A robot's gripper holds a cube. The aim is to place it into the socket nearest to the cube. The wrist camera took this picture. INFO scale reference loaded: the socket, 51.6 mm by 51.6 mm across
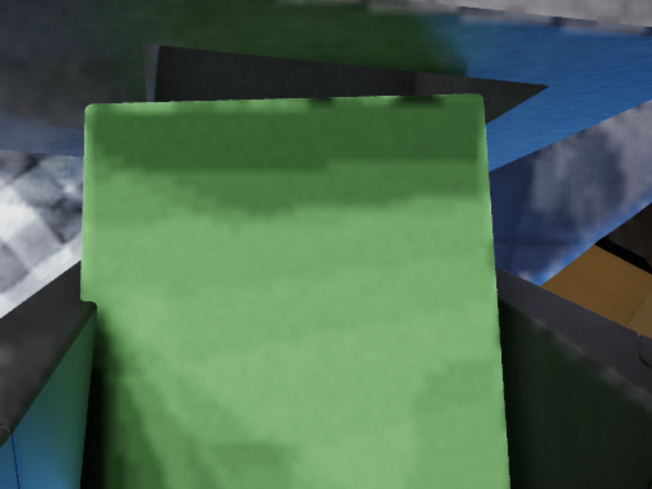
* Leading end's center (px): (277,145)
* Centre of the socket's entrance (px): (308,120)
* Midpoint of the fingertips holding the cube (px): (263,279)
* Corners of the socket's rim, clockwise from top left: (142,43), (551,85), (411,168), (149,144)
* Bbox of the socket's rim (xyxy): [142, 43, 551, 168]
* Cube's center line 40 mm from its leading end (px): (283,406)
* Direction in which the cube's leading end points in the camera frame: [-0.01, -0.99, 0.16]
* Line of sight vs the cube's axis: 76°
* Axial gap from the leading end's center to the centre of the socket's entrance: 4.4 mm
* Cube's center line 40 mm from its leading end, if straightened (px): (260,405)
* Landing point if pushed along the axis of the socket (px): (279,118)
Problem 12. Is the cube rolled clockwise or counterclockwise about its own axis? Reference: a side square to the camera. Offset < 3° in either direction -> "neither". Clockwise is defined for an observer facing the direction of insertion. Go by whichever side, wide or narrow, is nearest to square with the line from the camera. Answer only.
neither
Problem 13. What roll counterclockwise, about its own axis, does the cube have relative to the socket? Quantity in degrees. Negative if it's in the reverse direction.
+8
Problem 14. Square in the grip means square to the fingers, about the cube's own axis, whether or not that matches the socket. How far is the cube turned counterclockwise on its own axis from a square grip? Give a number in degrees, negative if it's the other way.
+6
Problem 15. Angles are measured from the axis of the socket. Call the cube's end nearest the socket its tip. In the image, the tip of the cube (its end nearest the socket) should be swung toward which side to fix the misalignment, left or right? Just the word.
right
